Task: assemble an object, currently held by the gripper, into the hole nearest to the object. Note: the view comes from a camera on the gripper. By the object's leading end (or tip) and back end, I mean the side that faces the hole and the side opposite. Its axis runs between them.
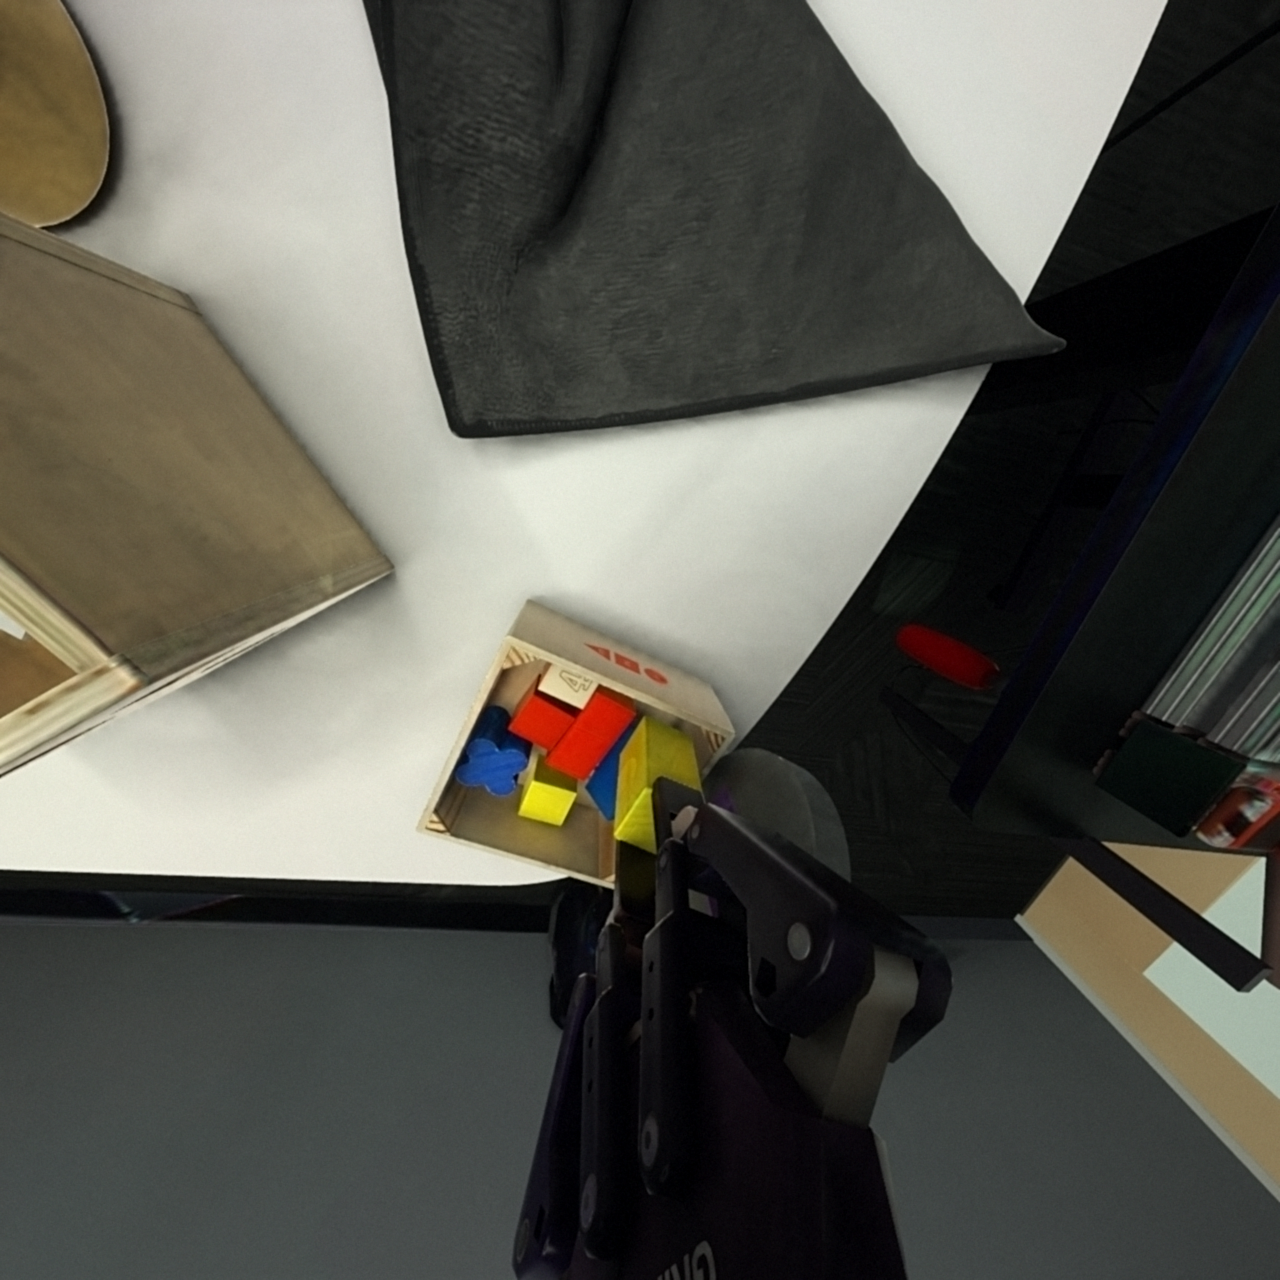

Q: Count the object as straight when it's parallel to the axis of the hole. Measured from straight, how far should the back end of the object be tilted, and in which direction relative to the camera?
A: 6°, toward the camera
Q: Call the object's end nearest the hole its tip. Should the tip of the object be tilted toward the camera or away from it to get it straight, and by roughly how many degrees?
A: Away from the camera, 6°
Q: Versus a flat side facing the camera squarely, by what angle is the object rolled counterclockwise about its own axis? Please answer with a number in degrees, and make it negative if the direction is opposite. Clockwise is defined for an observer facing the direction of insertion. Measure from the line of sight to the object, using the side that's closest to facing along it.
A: -34
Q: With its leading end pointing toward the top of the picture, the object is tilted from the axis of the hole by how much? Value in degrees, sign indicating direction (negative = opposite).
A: -2
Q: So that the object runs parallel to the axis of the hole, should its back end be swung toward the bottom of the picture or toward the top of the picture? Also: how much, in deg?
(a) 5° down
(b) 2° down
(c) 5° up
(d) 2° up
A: b
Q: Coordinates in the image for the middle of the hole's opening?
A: [722, 858]
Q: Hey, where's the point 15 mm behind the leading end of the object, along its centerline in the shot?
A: [656, 780]
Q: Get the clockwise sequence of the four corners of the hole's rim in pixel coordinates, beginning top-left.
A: [725, 788], [767, 899], [719, 946], [691, 829]
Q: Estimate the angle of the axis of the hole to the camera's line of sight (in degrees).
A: 54
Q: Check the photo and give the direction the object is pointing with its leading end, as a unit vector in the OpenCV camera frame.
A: [0.88, 0.45, 0.16]
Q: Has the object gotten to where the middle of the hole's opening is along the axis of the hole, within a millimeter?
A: no
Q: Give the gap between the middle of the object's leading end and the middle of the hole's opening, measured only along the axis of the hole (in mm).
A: 32.7
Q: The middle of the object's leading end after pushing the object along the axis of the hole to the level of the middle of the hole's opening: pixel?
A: [736, 815]
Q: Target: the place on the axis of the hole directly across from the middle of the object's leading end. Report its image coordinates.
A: [667, 837]
